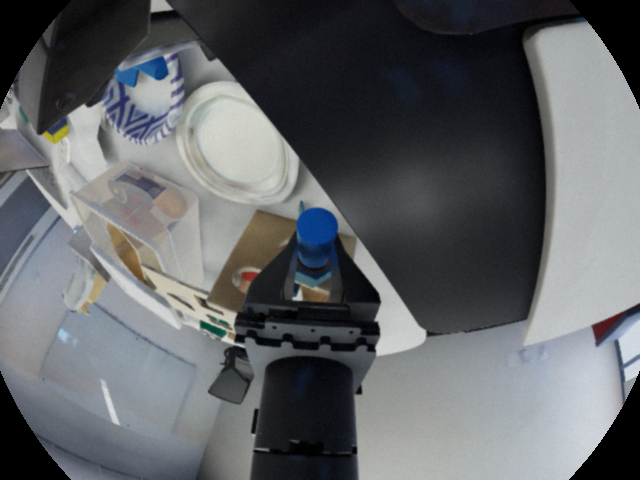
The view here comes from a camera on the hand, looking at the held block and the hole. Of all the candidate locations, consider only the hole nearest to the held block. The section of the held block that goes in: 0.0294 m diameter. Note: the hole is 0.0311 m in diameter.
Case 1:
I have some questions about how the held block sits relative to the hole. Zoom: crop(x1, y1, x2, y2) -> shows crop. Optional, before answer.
crop(260, 190, 390, 320)
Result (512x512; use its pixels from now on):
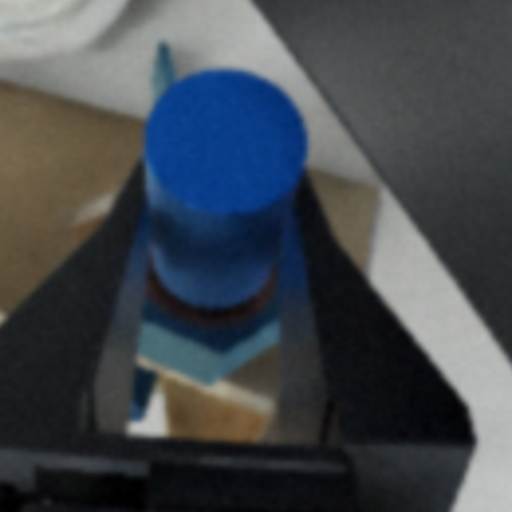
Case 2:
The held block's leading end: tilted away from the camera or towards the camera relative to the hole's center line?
away
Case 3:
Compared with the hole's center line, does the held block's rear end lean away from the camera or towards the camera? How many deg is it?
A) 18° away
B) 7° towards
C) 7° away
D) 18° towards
D
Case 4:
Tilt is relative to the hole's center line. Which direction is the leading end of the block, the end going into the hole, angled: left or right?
right
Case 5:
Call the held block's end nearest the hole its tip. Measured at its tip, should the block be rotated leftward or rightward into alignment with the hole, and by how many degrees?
Leftward, 5°
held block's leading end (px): [213, 249]
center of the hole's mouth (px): [205, 263]
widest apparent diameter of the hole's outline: 126 px
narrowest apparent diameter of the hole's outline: 101 px
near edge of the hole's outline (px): [187, 313]
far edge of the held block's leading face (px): [232, 195]
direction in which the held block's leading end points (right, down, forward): [-0.06, 0.38, 0.92]
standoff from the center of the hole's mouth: 8.7 mm
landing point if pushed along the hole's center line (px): [206, 269]
